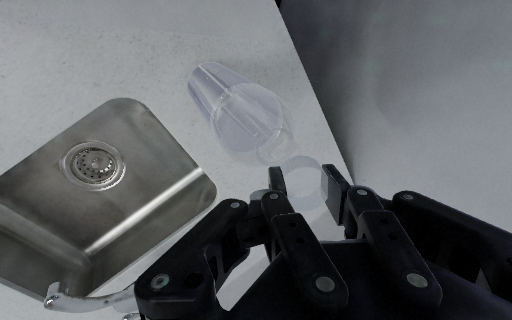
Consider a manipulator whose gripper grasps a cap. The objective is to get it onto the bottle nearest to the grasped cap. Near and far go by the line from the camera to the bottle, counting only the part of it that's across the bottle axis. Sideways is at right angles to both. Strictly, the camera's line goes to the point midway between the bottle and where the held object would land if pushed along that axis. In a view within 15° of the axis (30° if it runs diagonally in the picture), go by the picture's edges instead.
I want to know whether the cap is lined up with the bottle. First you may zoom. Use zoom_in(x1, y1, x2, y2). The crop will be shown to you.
zoom_in(230, 120, 370, 260)
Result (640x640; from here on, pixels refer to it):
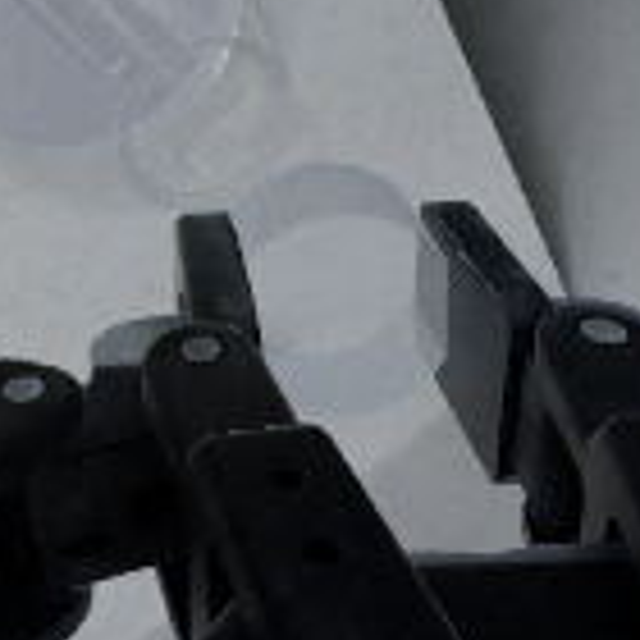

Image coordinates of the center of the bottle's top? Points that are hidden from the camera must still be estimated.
[211, 129]

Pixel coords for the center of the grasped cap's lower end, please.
[319, 260]

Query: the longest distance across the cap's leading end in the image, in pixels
214

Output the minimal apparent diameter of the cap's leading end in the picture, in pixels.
188

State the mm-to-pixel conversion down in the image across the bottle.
5.9

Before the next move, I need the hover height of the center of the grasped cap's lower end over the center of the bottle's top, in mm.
44.1

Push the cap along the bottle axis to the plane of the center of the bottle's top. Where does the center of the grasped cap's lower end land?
[195, 138]

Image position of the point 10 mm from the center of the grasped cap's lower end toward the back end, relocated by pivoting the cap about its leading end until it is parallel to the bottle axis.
[355, 296]

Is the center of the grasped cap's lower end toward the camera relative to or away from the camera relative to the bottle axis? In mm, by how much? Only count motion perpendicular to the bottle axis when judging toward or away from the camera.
1.1 mm toward

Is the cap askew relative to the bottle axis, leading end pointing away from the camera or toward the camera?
away

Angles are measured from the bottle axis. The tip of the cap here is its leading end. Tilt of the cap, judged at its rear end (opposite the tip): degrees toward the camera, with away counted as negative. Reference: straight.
16°
